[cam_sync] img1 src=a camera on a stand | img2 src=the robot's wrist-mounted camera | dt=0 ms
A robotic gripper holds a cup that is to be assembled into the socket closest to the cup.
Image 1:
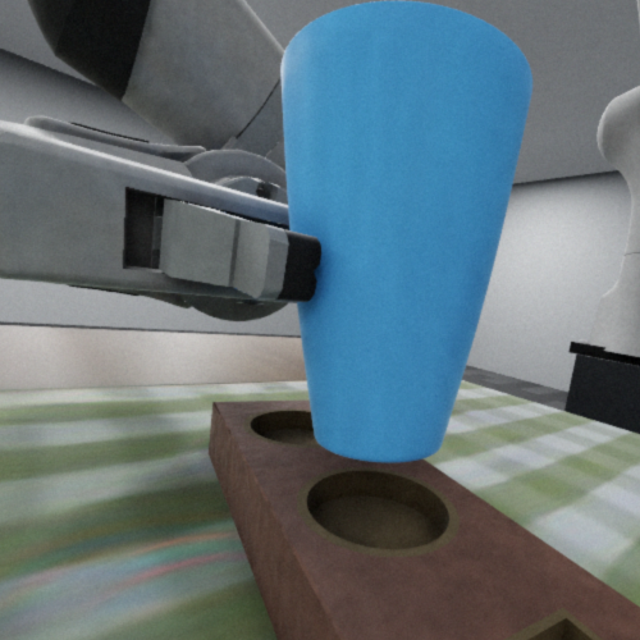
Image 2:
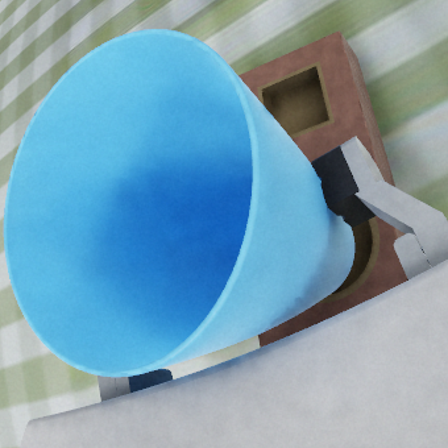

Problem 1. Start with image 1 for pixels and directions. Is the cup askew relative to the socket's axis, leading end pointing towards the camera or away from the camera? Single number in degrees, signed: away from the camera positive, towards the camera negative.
-3
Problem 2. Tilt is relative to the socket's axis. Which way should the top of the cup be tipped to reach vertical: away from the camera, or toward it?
toward
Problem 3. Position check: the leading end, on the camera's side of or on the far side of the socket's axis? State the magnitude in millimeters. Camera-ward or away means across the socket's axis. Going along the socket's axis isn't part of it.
5.0 mm to the far side
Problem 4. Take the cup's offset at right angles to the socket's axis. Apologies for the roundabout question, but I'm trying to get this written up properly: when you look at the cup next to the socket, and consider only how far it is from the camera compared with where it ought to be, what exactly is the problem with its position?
It's too far from the camera
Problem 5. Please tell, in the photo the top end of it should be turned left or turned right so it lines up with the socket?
right
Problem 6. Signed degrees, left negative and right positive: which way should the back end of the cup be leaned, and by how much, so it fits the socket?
+4°
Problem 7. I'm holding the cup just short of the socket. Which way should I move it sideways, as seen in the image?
Right.
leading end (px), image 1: (378, 440)
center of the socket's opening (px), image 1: (378, 503)
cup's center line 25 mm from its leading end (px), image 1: (383, 367)
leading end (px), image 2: (305, 249)
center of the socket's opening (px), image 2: (321, 243)
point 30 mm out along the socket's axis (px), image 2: (290, 230)
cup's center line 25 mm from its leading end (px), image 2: (277, 243)
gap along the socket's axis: 19.3 mm
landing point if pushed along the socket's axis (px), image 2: (323, 256)
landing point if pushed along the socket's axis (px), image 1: (370, 494)
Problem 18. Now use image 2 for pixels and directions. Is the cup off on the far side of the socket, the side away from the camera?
No
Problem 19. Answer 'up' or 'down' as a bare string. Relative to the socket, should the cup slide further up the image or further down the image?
up
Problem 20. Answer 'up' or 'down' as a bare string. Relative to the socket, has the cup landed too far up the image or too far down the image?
down
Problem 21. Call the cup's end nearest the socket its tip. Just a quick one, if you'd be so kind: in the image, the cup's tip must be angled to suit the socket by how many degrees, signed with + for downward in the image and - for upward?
+3°
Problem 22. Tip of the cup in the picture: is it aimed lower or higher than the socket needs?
higher
